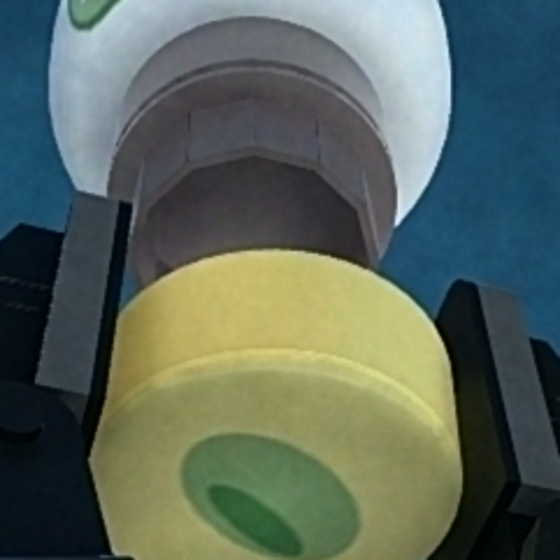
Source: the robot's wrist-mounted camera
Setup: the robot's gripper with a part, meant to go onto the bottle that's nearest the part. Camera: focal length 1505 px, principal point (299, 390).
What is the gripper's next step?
Tilt the part's tail end 8° toward the camera, pivoting on its leading end. Move the part 2 mm left and 6 mm away from the camera. Then push it straight on.
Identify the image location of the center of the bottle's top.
(252, 260)
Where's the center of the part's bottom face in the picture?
(273, 382)
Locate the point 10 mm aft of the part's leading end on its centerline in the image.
(272, 445)
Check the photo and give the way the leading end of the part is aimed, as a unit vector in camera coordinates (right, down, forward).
[0.00, -0.69, 0.72]
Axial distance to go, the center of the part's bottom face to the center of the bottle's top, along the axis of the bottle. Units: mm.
37 mm
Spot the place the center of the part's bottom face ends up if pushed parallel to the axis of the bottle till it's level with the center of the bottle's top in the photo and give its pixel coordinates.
(268, 221)
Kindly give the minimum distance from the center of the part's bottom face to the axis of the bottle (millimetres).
6
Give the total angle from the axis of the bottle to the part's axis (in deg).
8
